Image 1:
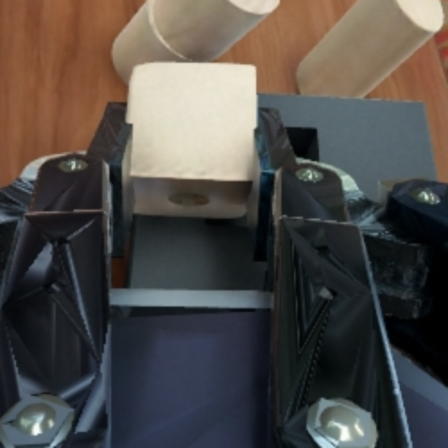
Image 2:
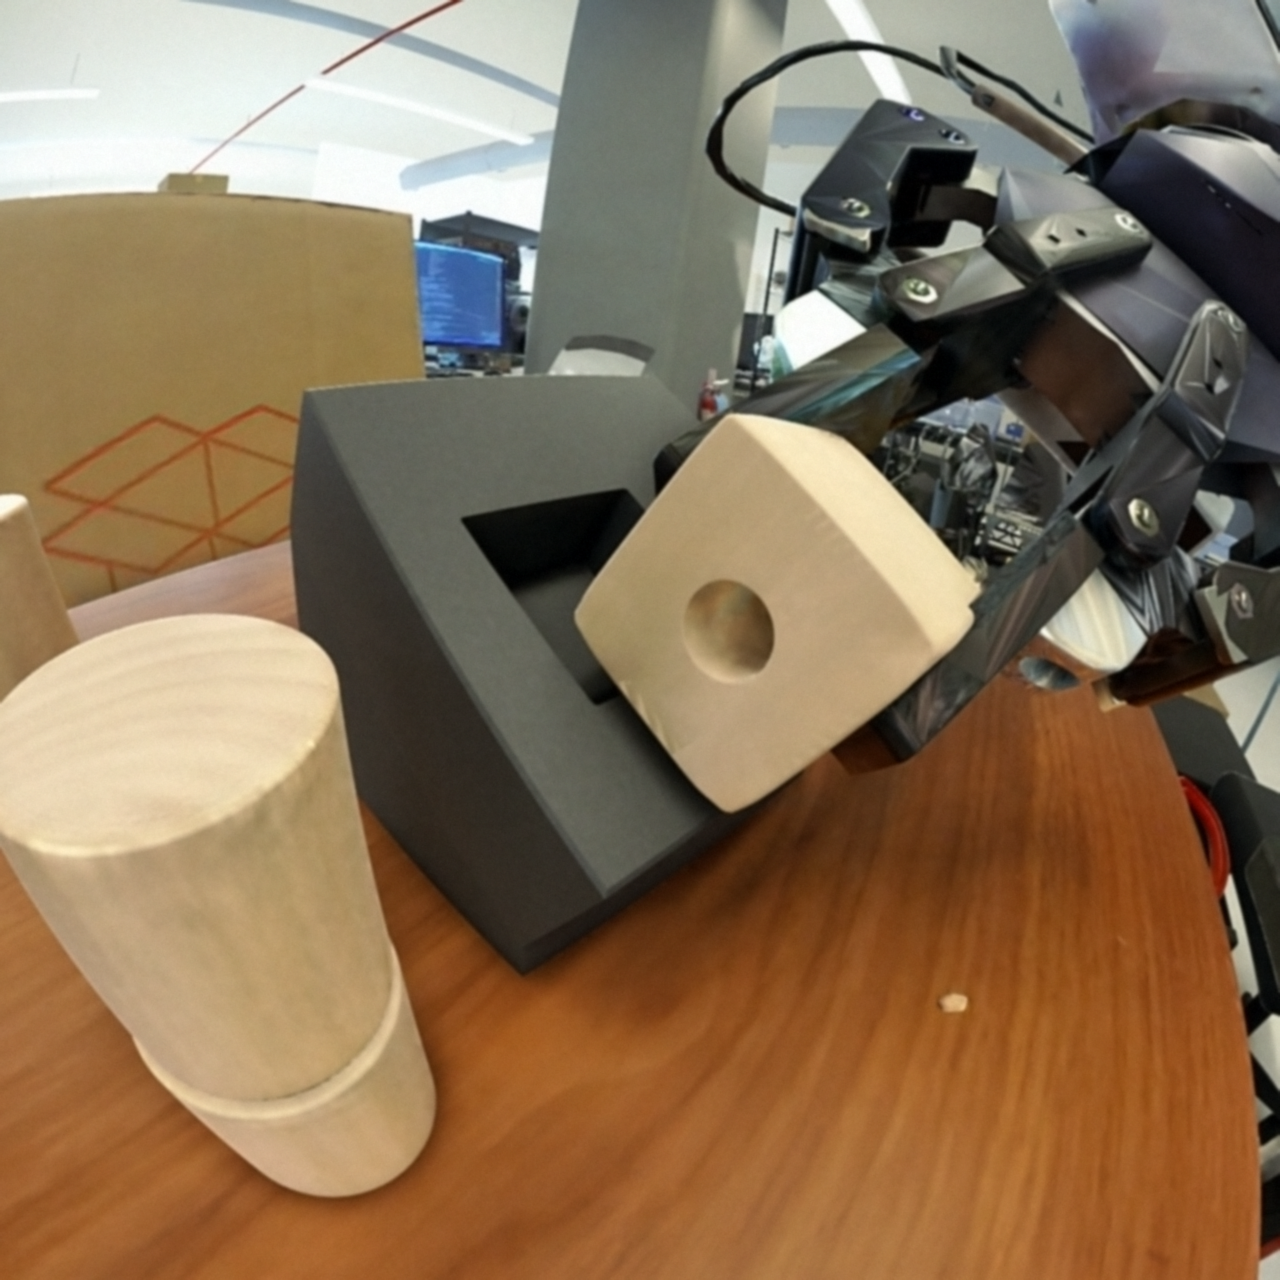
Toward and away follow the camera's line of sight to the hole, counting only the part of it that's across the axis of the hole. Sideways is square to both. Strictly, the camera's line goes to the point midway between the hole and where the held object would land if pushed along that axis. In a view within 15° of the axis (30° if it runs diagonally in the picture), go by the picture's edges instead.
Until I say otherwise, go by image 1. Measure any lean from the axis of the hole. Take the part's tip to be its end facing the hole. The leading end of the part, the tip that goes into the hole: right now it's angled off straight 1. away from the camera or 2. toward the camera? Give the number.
1
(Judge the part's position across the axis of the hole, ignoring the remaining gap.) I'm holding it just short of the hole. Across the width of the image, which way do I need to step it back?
To the right.
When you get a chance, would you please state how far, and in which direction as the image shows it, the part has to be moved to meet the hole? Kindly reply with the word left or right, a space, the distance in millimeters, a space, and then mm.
right 20.2 mm
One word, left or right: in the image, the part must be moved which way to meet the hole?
right
